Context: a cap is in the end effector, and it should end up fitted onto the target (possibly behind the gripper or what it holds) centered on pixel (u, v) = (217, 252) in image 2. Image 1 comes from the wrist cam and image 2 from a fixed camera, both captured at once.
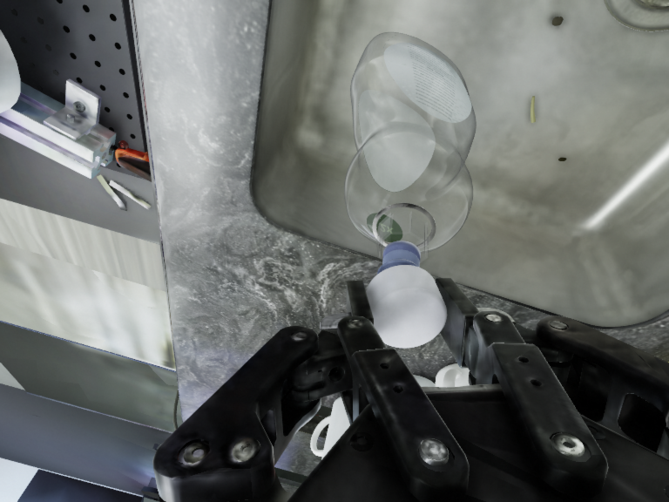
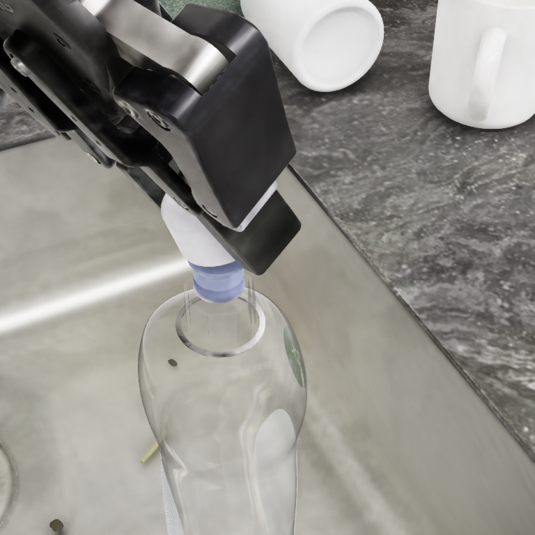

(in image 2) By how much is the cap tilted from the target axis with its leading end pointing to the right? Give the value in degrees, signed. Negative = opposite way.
20
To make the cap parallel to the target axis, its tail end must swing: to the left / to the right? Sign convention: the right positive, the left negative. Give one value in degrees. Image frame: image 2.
20
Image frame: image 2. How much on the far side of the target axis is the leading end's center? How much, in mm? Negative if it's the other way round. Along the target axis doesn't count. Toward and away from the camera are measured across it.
3.6
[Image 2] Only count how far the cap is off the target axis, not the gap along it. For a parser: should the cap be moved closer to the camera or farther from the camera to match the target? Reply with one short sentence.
It should be moved closer to the camera.
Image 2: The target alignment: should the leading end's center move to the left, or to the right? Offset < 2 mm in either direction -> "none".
Left
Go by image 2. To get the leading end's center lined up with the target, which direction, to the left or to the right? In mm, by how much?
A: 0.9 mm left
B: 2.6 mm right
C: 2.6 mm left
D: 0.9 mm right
C
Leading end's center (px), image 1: [400, 295]
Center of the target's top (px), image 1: [400, 277]
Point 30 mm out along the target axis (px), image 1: [395, 334]
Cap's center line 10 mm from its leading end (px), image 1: [405, 309]
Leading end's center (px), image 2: [225, 231]
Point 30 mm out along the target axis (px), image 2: [215, 181]
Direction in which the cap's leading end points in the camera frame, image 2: [0.32, 0.67, 0.67]
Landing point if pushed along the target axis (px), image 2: [225, 245]
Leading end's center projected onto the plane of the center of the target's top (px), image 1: [401, 284]
